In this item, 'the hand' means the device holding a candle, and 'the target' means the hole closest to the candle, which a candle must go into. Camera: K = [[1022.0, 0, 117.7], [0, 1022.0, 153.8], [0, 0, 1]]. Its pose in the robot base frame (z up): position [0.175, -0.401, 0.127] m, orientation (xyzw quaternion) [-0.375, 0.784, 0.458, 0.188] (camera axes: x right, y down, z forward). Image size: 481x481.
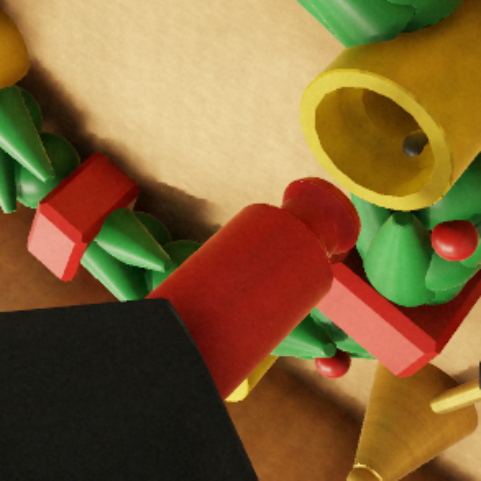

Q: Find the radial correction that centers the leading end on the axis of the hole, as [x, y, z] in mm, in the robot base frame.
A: [3.1, -5.7, 0.0]
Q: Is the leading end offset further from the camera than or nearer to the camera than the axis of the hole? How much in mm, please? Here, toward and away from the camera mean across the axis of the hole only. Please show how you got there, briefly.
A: Leading end at (328, 208), hole at (372, 143)
Gap along the axis ≈ 8.9 mm
Pushed straight in, it lands at (360, 171)
Its miss has a component of 28.9 px further from the camera
Scale that way ≈ 4.6 px/mm
Offset = 28.9 / 4.6 = 6.3 mm
Answer: further, 6.3 mm
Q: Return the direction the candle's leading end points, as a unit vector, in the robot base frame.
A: [-0.05, -0.04, -1.00]
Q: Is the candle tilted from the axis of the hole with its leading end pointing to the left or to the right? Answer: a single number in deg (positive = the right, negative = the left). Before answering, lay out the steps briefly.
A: Leading end at (328, 208)
20 mm back along its center line: (237, 296)
If it were straight, that would be at (245, 301)
The difference has a component of 9.1 px to the left
At about 7.81 px/mm, that's 9.1 / 7.81 = 1.2 mm
Its tail end leans asin(1.2 / 20) = 3° that way, so its leading end points to the right
Answer: +3
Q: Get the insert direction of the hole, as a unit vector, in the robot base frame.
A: [0.00, 0.00, -1.00]
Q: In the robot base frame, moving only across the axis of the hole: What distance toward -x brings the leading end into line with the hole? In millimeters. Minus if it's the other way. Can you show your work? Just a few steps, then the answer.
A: Move to the right ≈ -1.4 mm, along [-0.96, -0.26, 0.00]
Move further from the camera ≈ -6.3 mm, along [-0.26, 0.96, 0.00]
x: -1.4 × -0.96 + -6.3 × -0.26 = 3.0 mm
Answer: -3.0
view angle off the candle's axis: 55 deg
